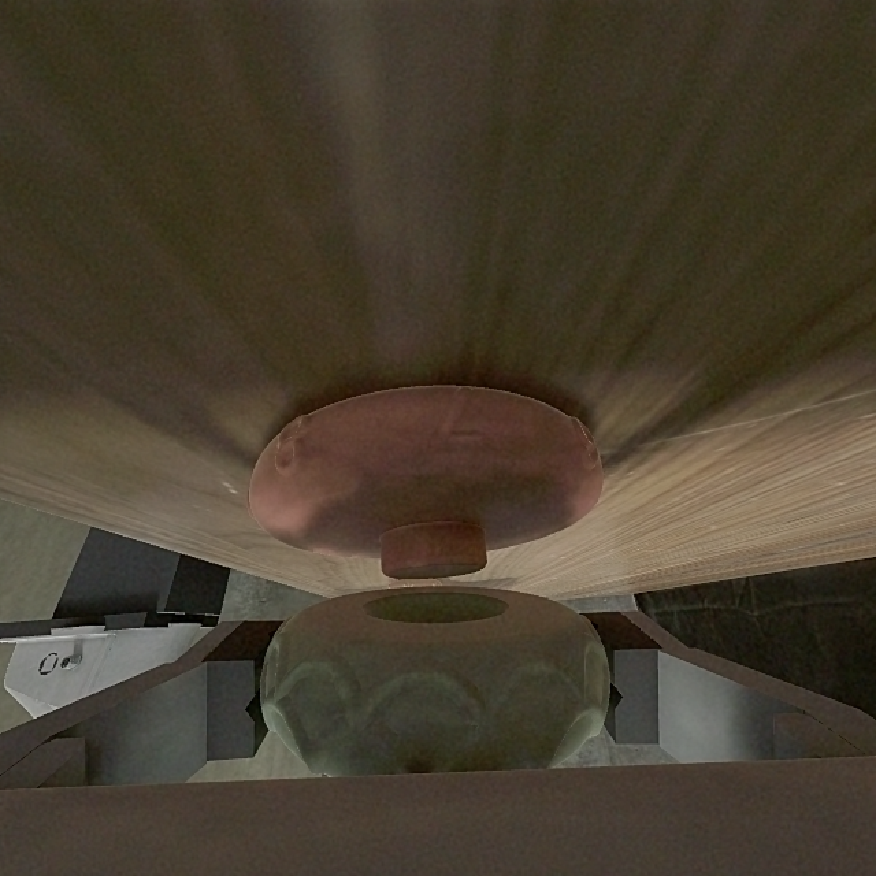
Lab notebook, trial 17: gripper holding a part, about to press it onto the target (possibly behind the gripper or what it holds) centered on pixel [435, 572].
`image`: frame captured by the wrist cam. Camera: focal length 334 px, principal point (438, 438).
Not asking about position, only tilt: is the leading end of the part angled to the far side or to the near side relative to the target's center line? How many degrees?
13° to the near side
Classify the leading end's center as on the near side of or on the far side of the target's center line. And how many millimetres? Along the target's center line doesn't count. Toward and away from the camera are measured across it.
Unclear from this view: somewhere between 11.0 mm to the near side and 0.0 mm. I'd look again from closer, or from another side.
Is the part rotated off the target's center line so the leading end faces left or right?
right
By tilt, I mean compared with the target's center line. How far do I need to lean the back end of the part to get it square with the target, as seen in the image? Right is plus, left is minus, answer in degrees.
3°
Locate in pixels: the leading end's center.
(435, 604)
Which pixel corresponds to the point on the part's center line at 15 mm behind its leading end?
(436, 682)
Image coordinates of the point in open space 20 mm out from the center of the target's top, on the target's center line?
(441, 672)
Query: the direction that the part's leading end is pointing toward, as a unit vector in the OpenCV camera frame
[-0.01, -0.96, 0.27]
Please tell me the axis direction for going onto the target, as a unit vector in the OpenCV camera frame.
[-0.07, -0.87, 0.49]
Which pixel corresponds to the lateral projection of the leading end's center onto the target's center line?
(437, 605)
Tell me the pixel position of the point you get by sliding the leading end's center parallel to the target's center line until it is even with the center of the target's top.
(433, 570)
